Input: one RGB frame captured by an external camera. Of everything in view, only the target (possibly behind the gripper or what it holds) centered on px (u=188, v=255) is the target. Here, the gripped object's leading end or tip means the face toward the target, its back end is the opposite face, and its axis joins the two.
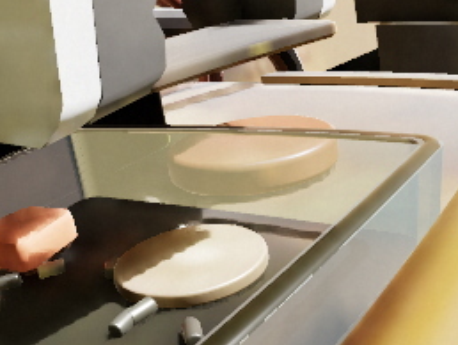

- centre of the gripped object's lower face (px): (208, 57)
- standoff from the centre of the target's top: 24.1 mm
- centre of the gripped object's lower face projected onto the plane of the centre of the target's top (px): (241, 246)
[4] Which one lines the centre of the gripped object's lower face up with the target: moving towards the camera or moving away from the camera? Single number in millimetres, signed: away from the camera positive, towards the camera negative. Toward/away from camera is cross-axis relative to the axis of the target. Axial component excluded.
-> 0.2
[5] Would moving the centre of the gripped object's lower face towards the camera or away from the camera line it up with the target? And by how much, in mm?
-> away, 0.2 mm
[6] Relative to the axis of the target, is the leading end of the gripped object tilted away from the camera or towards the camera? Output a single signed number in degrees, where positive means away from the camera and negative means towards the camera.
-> 2
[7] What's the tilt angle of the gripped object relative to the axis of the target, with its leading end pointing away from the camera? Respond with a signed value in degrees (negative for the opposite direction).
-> 2
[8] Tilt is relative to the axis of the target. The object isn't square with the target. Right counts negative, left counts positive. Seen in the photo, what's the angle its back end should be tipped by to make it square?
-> 2°
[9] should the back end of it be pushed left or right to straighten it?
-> left
